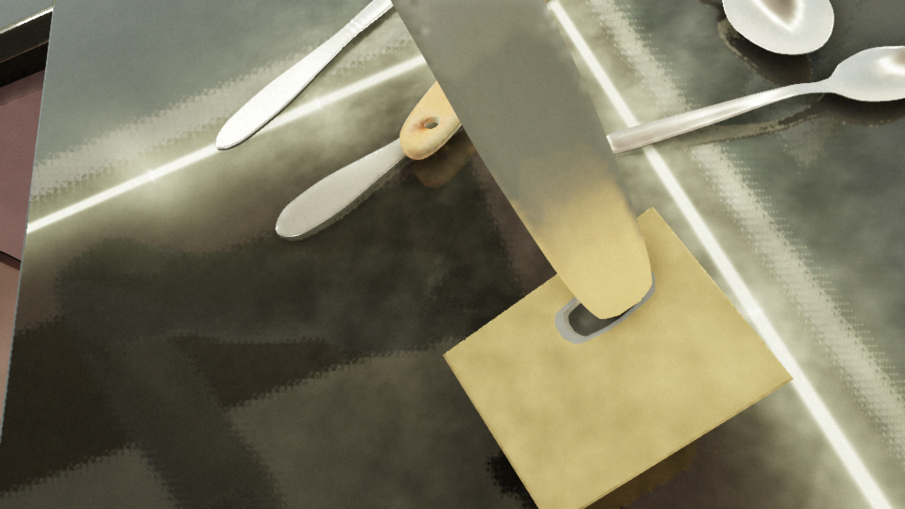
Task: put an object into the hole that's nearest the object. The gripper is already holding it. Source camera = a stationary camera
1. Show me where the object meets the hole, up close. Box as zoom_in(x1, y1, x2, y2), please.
zoom_in(510, 190, 750, 430)
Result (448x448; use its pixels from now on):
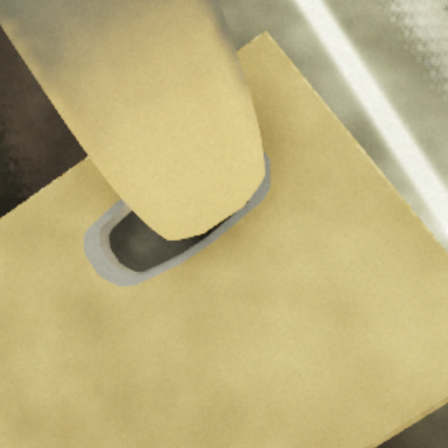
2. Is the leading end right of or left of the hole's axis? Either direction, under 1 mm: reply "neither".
Right
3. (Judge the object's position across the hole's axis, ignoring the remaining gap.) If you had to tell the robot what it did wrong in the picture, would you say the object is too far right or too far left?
I'd say it's too far right.
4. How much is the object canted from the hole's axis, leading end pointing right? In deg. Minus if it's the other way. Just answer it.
7
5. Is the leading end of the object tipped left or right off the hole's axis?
Right
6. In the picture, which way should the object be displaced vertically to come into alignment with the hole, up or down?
Up
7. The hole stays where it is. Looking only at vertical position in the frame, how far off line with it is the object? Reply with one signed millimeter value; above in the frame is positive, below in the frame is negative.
-1 mm
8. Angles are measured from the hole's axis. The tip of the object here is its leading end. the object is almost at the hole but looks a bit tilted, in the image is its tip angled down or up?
its tip is angled down.
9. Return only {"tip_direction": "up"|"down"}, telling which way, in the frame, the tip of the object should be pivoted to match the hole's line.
{"tip_direction": "up"}
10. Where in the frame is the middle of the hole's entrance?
(177, 210)
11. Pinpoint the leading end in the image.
(220, 216)
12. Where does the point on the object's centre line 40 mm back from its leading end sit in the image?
(143, 88)
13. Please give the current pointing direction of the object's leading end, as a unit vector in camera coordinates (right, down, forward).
[0.40, 0.30, 0.87]
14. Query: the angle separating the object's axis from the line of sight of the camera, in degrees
14°
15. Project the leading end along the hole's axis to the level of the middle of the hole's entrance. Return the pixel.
(220, 218)
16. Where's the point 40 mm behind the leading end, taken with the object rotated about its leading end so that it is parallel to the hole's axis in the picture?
(223, 193)
